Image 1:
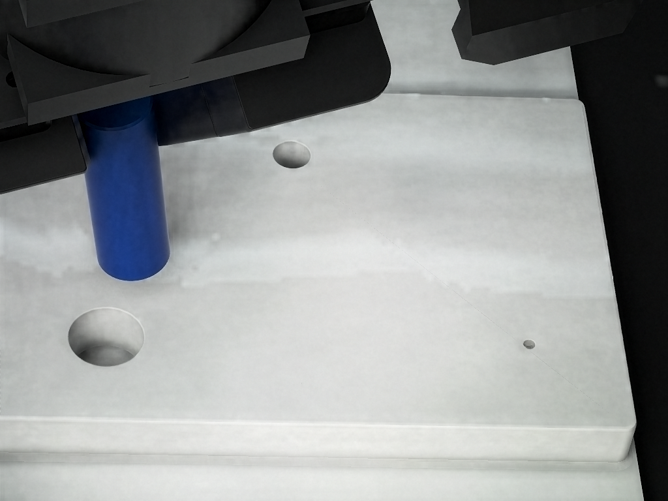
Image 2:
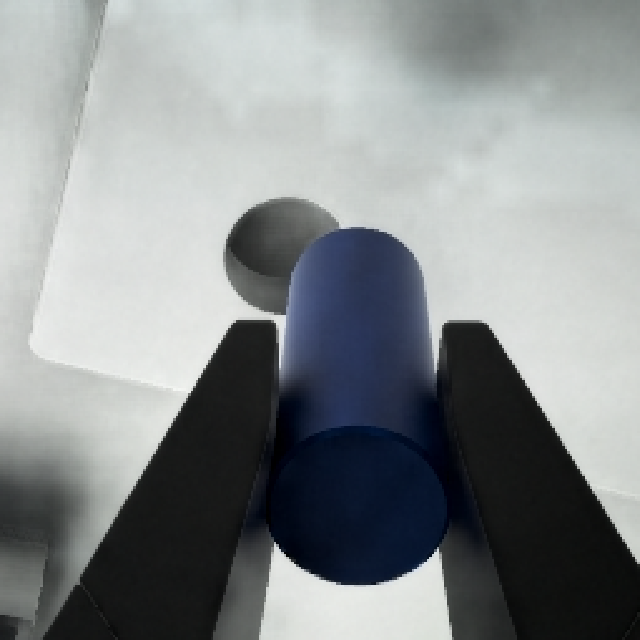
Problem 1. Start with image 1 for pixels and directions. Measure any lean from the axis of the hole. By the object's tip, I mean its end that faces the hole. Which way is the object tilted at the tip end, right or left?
Right

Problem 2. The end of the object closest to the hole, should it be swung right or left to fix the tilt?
It should be swung left.

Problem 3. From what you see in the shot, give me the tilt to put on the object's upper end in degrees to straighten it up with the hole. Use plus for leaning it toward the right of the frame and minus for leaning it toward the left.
6°

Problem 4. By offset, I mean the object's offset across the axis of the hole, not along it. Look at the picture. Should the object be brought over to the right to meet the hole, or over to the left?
left

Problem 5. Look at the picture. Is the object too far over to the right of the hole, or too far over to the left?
right

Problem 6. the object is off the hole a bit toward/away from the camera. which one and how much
away, 5.8 mm

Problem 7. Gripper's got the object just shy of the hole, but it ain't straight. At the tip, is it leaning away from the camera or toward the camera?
Away
